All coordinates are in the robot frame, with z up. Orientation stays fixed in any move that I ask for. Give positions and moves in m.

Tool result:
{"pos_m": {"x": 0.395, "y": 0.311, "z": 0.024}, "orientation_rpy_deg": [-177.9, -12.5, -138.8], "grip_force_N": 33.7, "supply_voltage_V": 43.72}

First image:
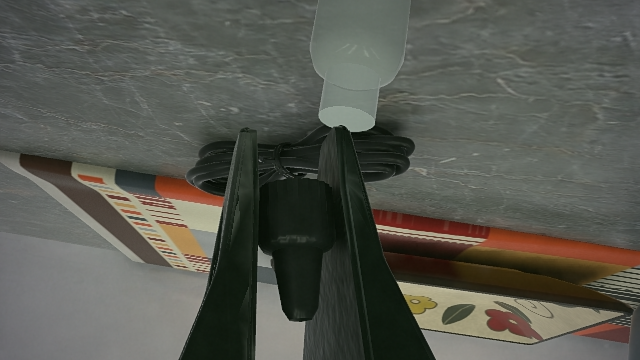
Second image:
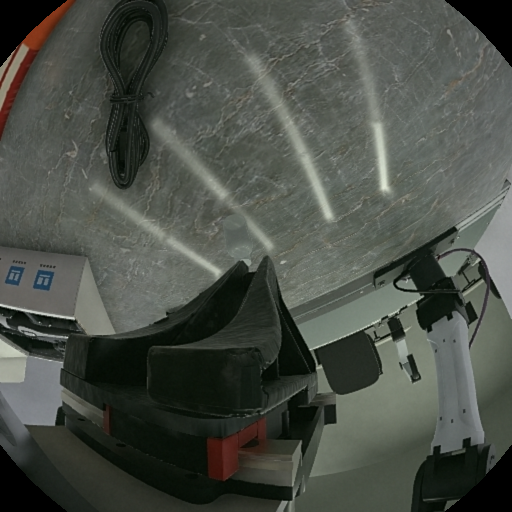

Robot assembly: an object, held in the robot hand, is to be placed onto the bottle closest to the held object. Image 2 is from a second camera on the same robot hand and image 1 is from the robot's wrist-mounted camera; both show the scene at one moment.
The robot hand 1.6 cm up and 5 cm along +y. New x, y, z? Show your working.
Now at {"x": 0.395, "y": 0.311, "z": 0.024}
Move by {"x": 0.000, "y": 0.050, "z": 0.016}
x: 0.395 + 0.000 = 0.395
y: 0.311 + 0.050 = 0.361
z: 0.024 + 0.016 = 0.040
=> {"x": 0.395, "y": 0.361, "z": 0.040}

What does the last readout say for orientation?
[-177.9, -12.5, -138.8]
